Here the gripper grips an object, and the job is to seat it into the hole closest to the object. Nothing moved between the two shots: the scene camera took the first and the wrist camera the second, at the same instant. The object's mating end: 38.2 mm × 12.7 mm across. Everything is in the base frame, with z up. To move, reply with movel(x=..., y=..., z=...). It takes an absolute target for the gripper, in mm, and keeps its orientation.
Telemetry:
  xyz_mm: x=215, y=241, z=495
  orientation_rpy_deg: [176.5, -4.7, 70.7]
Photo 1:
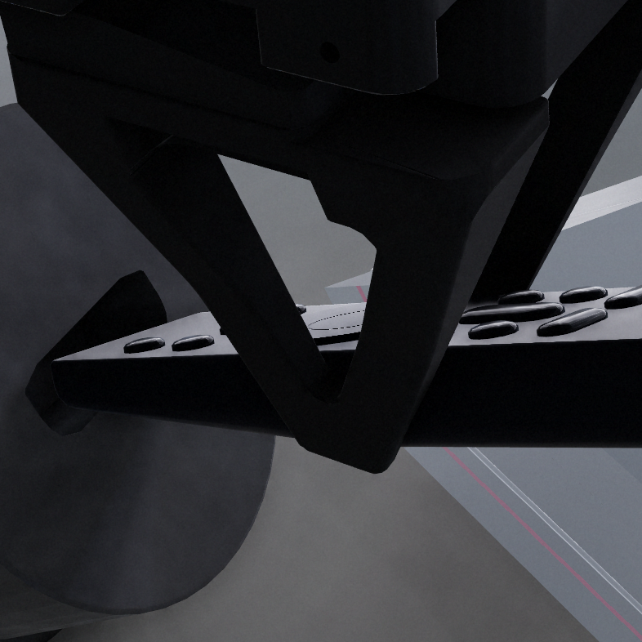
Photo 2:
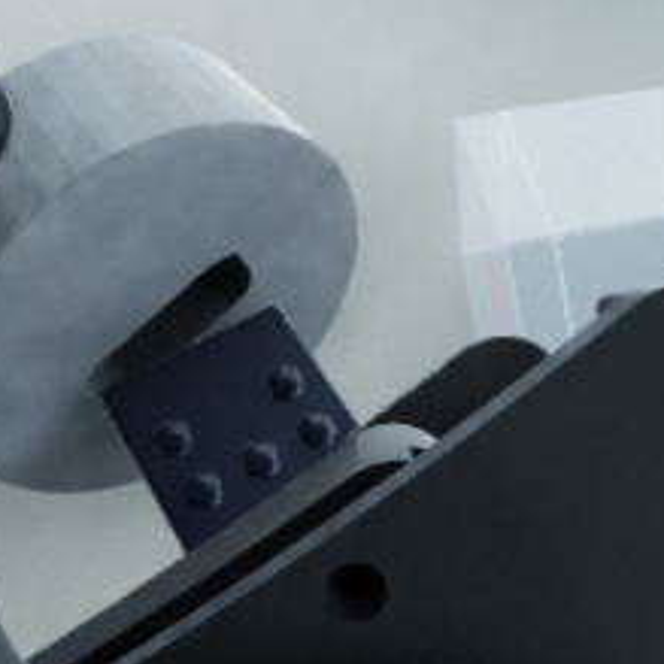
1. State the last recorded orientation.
[176.5, -4.7, 70.7]

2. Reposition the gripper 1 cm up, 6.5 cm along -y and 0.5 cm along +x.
movel(x=220, y=176, z=505)
